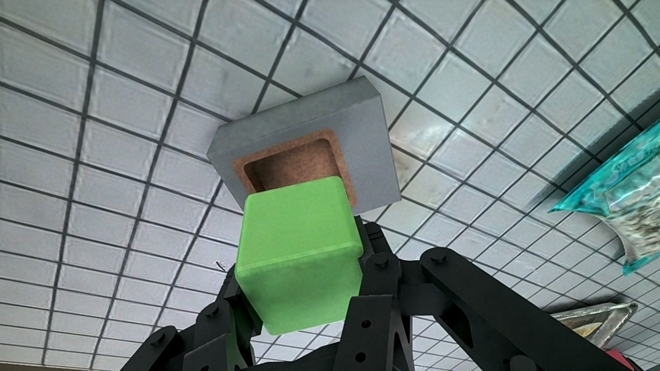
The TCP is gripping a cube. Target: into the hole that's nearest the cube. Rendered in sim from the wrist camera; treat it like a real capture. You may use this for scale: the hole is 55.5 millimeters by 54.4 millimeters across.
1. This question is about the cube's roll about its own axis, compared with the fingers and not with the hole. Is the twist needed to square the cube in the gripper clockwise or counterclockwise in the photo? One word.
counterclockwise

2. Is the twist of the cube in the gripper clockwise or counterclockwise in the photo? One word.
clockwise

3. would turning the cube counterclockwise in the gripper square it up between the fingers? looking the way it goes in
yes

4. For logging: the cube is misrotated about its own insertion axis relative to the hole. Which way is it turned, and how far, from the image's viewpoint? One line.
clockwise 7 degrees

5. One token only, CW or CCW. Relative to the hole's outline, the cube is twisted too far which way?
CW

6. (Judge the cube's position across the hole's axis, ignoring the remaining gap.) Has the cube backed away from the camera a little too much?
No
